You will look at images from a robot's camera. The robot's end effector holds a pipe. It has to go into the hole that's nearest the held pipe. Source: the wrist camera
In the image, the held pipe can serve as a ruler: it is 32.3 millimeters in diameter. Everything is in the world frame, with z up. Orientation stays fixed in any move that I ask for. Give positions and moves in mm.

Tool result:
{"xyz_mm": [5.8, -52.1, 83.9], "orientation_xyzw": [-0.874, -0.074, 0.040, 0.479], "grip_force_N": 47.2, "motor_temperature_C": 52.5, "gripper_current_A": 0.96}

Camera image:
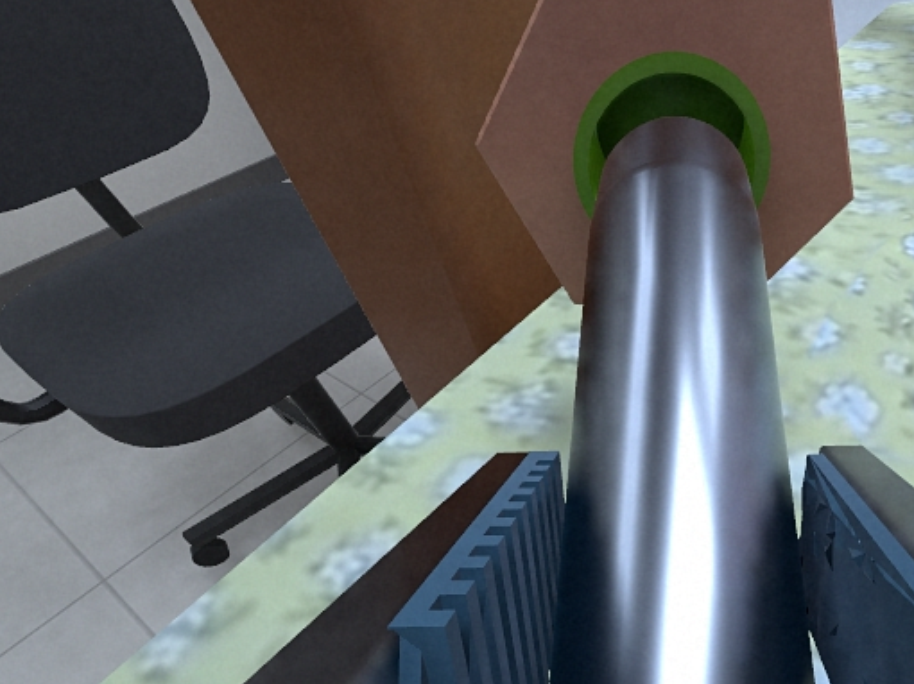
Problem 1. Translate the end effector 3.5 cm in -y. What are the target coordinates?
[5.8, -87.1, 83.9]
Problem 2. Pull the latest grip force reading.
47.2 N
